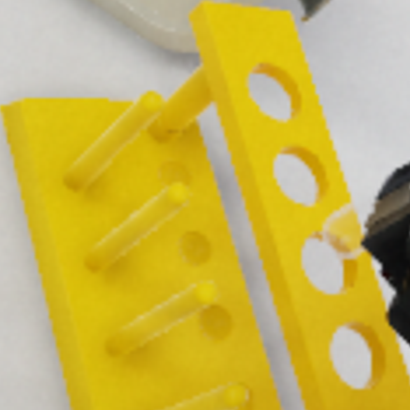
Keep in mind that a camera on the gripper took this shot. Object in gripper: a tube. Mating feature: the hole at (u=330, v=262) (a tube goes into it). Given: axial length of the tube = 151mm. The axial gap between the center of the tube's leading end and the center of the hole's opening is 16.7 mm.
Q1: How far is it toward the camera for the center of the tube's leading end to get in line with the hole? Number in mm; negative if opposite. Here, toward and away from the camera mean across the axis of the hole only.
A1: -11.2

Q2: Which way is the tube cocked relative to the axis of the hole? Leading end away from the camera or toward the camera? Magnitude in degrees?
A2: Can't tell exactly from this view: somewhere between 19 deg toward and 9 deg away. A closer look or another angle would help.

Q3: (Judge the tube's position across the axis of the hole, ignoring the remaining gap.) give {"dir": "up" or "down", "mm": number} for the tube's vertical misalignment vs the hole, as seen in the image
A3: {"dir": "up", "mm": 5.4}

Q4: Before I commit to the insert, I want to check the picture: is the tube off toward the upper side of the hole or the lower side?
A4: It's off toward the upper side in the picture.

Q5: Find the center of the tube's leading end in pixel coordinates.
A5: [329, 243]

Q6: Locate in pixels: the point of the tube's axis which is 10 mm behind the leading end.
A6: [352, 230]

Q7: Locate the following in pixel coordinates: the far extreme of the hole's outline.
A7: [351, 250]

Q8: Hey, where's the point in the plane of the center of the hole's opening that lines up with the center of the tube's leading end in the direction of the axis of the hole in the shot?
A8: [299, 260]
